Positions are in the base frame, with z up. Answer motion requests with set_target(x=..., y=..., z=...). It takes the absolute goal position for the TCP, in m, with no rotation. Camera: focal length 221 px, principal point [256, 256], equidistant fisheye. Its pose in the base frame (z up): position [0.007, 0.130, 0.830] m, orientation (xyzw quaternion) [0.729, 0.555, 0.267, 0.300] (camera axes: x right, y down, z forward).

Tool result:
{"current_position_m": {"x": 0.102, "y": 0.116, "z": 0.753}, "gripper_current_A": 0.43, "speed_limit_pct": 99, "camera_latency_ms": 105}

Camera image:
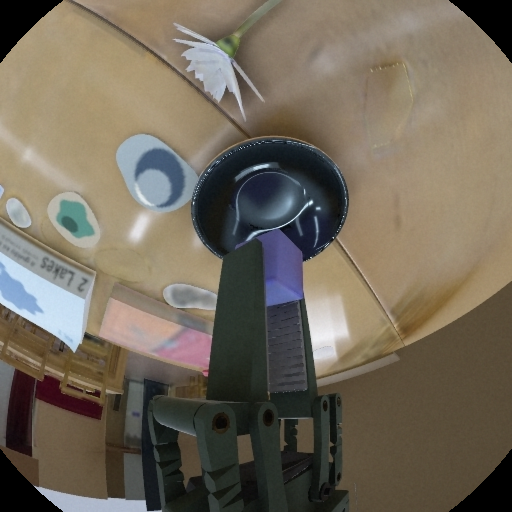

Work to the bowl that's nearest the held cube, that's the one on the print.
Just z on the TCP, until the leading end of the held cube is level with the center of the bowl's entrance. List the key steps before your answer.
Now at {"x": 0.102, "y": 0.116, "z": 0.753}
Move by {"x": 0.000, "y": 0.000, "z": -0.016}
x: 0.102 + 0.000 = 0.102
y: 0.116 + 0.000 = 0.116
z: 0.753 - 0.016 = 0.737
=> set_target(x=0.102, y=0.116, z=0.737)
